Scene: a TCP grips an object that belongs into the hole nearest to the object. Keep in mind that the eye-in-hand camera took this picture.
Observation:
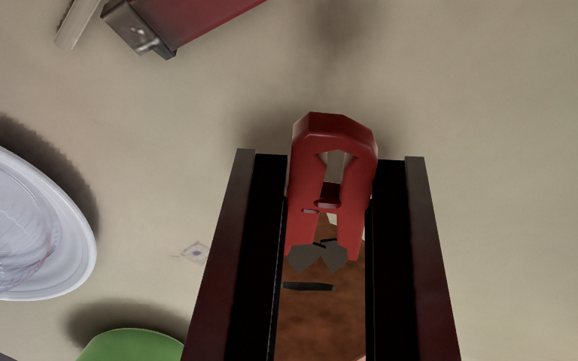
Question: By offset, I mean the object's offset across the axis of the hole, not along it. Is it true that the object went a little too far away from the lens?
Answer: No
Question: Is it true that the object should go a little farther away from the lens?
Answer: Yes
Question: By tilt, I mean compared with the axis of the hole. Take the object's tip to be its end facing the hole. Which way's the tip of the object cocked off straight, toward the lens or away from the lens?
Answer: Away
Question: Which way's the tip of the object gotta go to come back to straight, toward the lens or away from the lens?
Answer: Toward
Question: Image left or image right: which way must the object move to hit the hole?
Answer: Image left
